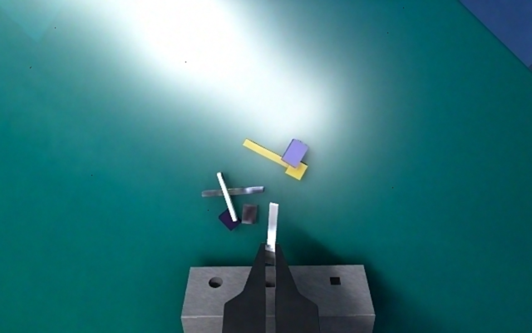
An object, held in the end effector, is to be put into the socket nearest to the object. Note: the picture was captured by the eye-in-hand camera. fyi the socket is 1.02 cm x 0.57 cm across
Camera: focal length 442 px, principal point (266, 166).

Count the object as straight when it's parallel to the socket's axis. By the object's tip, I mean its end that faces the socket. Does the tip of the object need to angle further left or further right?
Further right
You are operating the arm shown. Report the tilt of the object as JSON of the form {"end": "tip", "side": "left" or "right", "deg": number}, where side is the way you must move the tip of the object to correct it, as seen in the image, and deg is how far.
{"end": "tip", "side": "right", "deg": 4}
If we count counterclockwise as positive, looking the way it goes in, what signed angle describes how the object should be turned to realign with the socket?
16°
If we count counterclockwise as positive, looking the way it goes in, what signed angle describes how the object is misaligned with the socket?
-16°
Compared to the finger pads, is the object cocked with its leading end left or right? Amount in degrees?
3 degrees left
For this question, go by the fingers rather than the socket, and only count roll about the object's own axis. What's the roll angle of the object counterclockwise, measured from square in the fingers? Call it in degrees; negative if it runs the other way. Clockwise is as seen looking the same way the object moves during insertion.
-16
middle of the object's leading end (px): (269, 261)
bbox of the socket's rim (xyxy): [262, 275, 288, 287]
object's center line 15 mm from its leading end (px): (271, 232)
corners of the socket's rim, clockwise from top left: (262, 276), (287, 275), (288, 287), (262, 287)
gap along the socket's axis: 12.0 mm
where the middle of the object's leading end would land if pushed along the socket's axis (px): (270, 282)
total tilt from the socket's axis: 4 degrees
